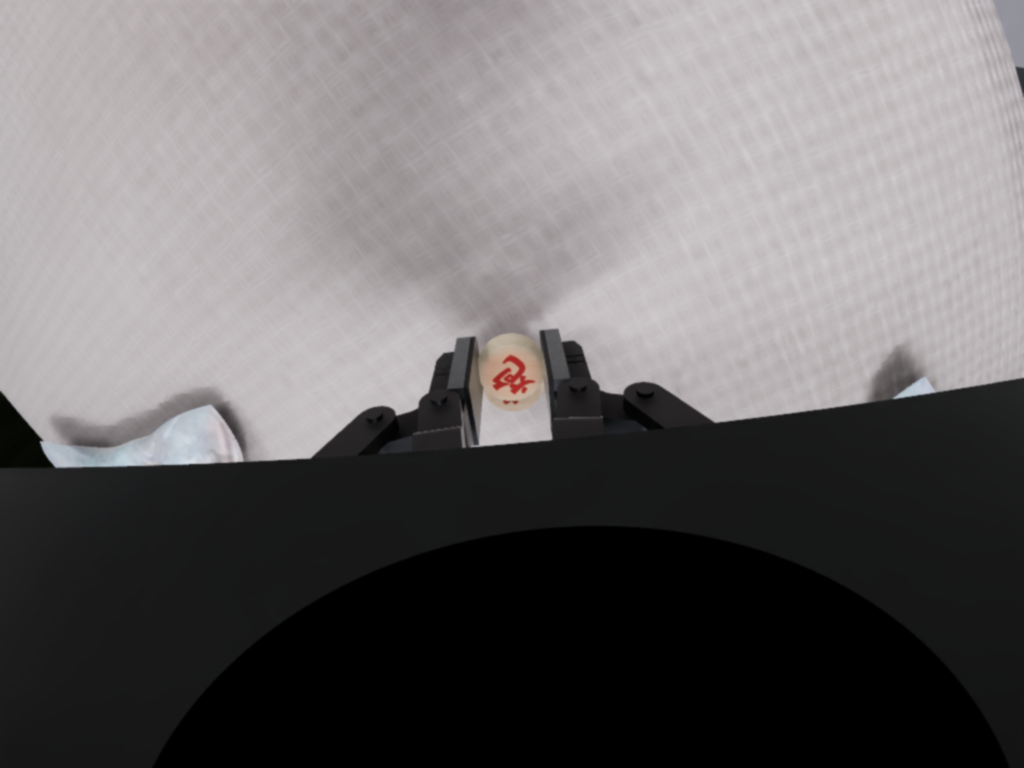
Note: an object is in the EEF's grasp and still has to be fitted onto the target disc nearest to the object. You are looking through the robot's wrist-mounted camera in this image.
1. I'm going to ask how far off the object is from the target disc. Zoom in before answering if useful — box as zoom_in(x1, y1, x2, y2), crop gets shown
zoom_in(390, 250, 580, 440)
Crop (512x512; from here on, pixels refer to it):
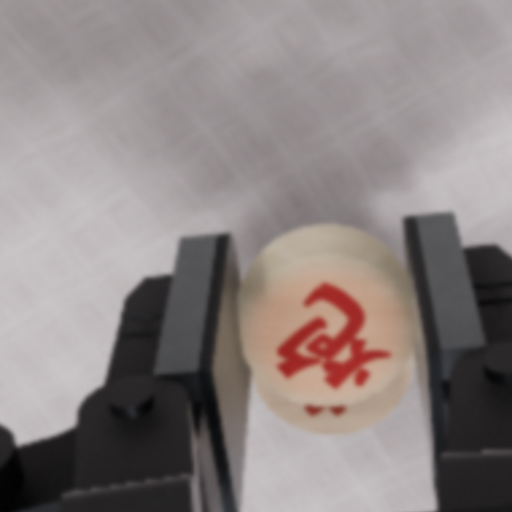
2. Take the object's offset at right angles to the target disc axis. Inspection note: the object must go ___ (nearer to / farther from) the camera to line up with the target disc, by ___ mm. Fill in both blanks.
Farther from, 14.3 mm
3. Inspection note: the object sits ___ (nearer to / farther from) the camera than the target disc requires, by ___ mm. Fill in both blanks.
Nearer to, 14.3 mm
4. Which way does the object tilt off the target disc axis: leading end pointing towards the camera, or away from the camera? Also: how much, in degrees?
0°
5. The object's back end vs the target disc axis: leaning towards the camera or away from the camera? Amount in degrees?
0°
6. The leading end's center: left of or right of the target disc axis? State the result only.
Left
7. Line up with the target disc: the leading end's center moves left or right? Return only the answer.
Right
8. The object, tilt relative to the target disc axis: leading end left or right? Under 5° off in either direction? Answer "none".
none
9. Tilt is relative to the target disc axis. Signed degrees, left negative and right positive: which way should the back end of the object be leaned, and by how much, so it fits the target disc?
-4°
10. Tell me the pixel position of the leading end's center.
(326, 296)
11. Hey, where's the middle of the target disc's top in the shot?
(330, 372)
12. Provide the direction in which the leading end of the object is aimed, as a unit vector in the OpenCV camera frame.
[-0.02, -0.53, 0.85]
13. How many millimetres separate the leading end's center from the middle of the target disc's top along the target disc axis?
3.2 mm
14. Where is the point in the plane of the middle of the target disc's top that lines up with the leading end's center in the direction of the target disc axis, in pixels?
(327, 285)
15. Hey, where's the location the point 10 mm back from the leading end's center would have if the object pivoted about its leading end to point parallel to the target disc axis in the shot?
(322, 333)
